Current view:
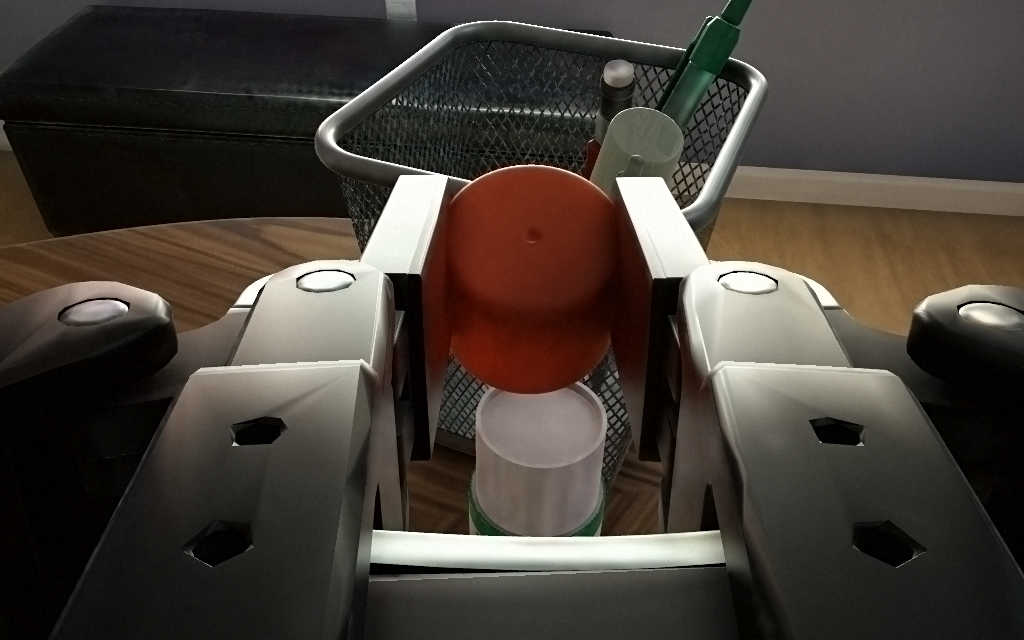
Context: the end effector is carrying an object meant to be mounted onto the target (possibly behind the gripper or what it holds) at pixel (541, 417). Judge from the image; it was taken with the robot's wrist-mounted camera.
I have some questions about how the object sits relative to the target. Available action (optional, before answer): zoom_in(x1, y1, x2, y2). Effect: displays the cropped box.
zoom_in(290, 100, 750, 560)
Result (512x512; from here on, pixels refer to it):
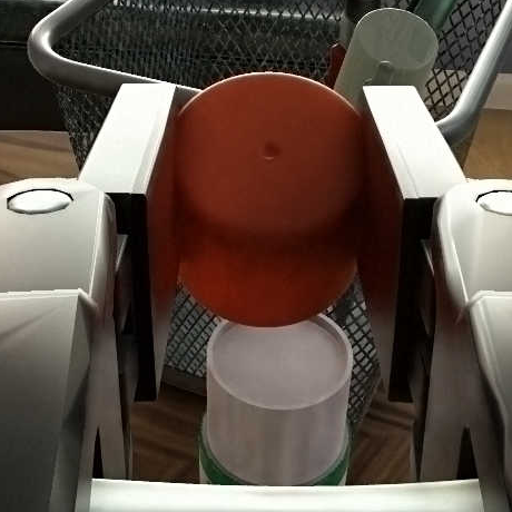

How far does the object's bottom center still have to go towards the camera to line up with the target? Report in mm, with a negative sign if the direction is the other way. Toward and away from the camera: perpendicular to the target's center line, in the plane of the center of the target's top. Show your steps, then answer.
Bottom at (265, 242), target at (279, 352)
Gap along the axis ≈ 25.8 mm
Pushed straight on, it lands at (260, 369)
Its miss has a component of 17.6 px towards the camera
Scale that way ≈ 4.69 px/mm
Offset = 17.6 / 4.69 = 3.8 mm
=> -3.8

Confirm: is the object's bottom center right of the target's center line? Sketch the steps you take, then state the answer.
Bottom at (265, 242), target at (279, 352)
Gap along the axis ≈ 25.8 mm
Pushed straight on, it lands at (260, 369)
Its miss has a component of 18.8 px left
Scale that way ≈ 6.36 px/mm
Offset = 18.8 / 6.36 = 3.0 mm
=> no

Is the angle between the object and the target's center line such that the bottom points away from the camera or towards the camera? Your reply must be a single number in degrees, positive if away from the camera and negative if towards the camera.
20
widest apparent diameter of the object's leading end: 190 px
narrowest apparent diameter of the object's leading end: 163 px
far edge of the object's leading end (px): (270, 164)
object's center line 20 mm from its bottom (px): (269, 158)
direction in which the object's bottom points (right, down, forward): [-0.01, 0.50, 0.87]
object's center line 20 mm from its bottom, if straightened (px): (270, 118)
